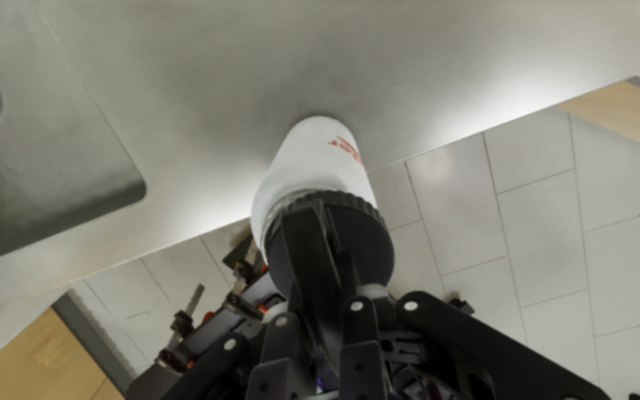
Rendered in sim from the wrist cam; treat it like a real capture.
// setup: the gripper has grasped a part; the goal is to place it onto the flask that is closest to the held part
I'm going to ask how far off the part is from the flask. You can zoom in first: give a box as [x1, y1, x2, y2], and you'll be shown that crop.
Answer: [240, 120, 490, 370]
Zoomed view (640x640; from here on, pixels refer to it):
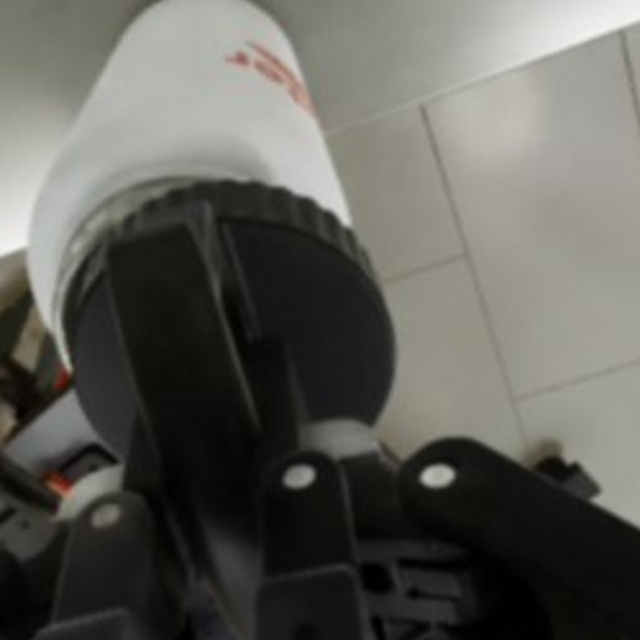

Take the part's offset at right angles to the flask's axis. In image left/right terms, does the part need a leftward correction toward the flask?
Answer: Yes

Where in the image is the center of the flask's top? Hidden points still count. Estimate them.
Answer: [183, 327]

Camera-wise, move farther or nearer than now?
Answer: Farther

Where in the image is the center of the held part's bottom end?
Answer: [231, 315]

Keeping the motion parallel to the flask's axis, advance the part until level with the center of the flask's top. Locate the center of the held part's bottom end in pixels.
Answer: [231, 311]

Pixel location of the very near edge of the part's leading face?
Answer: [237, 175]

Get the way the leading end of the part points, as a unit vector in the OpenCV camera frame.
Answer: [0.05, -0.38, 0.92]

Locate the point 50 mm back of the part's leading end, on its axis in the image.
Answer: [225, 456]

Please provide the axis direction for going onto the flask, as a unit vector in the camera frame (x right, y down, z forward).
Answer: [0.02, -0.38, 0.92]

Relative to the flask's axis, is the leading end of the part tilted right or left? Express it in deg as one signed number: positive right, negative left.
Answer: 1.6

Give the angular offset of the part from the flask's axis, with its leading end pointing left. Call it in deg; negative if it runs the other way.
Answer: -1.6

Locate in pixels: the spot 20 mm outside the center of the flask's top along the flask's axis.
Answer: [179, 376]
